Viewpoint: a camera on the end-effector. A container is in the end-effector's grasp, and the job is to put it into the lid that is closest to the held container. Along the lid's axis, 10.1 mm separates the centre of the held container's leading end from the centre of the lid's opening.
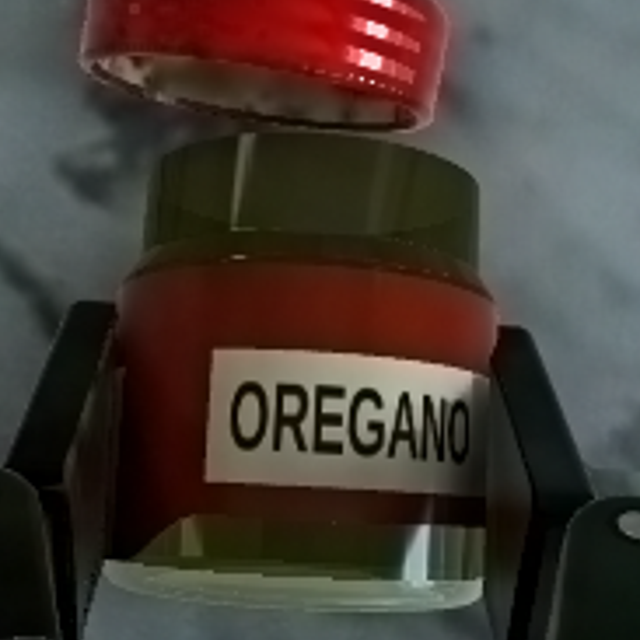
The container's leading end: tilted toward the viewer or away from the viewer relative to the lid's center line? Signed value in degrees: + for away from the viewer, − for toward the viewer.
+12.9

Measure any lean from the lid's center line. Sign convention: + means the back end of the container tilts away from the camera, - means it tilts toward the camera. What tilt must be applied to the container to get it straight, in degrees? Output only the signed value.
+12.9

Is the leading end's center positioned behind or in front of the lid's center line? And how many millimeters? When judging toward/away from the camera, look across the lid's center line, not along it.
Unclear from this view: somewhere between 3 mm in front and 8 mm behind. I'd look again from closer, or from another side.

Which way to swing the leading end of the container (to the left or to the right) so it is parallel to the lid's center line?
Right

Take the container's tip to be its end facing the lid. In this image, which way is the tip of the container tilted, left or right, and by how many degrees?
Left, 5.5 degrees

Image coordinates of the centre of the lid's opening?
x=254, y=96

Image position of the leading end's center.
x=314, y=189

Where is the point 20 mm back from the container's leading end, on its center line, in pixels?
x=306, y=352

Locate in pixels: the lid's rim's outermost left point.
x=91, y=71

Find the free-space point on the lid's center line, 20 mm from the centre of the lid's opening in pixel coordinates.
x=227, y=258

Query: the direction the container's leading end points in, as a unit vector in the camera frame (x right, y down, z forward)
[0.04, -0.97, 0.23]

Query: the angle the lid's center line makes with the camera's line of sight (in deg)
80.5

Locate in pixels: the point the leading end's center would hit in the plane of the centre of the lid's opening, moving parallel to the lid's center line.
x=327, y=108

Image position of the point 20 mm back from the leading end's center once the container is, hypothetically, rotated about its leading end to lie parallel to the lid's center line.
x=288, y=352
